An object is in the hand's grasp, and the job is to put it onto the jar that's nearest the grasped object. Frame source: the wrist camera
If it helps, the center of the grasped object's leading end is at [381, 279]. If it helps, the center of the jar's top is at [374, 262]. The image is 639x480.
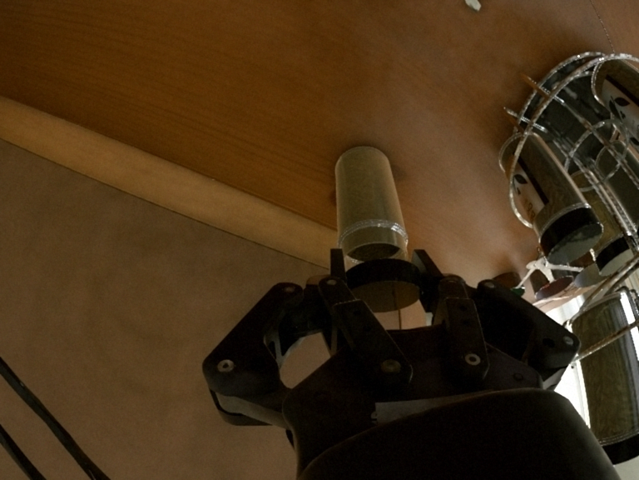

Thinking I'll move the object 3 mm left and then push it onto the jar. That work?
No. Tilt the object's rear end 2° closer to the camera, pivoting on its leading end. Then make that move, and slide it straight on.
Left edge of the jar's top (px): [341, 266]
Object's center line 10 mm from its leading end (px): [382, 295]
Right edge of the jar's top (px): [408, 258]
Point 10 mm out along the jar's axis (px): [376, 277]
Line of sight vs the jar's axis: 57°
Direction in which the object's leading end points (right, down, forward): [0.02, -0.81, 0.58]
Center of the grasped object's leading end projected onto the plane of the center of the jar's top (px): [379, 262]
